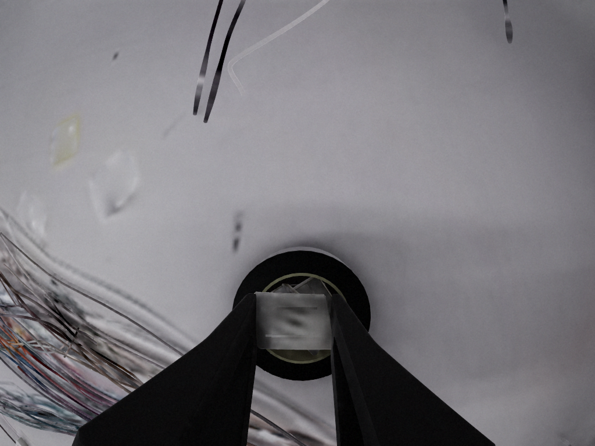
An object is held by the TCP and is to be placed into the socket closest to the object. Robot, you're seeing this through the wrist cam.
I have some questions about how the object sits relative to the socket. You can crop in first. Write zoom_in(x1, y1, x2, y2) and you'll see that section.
zoom_in(220, 230, 380, 390)
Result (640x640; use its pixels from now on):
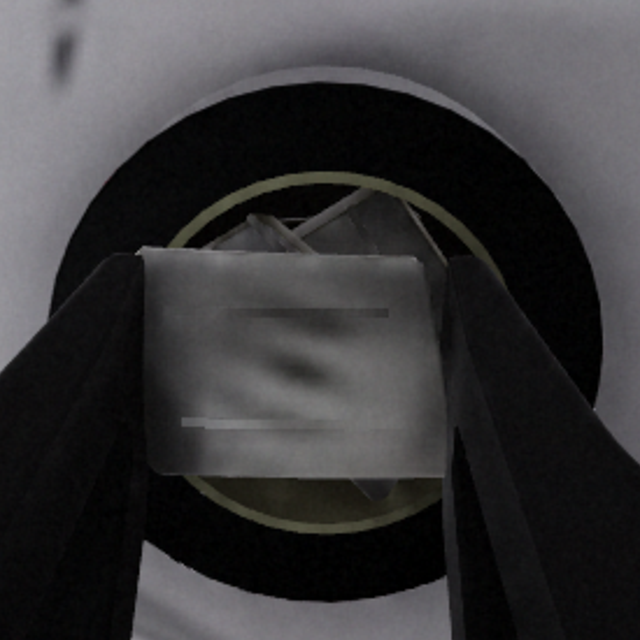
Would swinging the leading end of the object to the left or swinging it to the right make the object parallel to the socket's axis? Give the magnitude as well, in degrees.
left, 1°
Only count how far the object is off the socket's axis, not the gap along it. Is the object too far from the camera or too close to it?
Too close to the camera, by 3 mm.
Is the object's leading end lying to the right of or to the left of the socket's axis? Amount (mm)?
left, 3 mm
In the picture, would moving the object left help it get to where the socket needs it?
No
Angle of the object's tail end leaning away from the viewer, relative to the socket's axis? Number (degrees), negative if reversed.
-13
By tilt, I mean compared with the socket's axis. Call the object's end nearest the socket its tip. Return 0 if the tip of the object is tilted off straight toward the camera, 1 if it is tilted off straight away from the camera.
1
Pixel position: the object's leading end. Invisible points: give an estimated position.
[298, 357]
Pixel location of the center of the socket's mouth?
[325, 362]
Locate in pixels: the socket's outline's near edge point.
[334, 182]
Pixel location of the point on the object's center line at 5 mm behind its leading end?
[296, 361]
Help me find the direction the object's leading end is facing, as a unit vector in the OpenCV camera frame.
[0.03, 0.23, 0.97]
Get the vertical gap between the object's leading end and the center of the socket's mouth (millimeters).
8 mm
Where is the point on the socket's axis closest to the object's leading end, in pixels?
[324, 387]
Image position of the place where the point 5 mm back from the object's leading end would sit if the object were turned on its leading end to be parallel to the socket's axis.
[296, 374]
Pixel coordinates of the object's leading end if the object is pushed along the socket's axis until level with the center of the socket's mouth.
[300, 333]
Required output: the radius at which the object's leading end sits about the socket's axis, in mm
4 mm
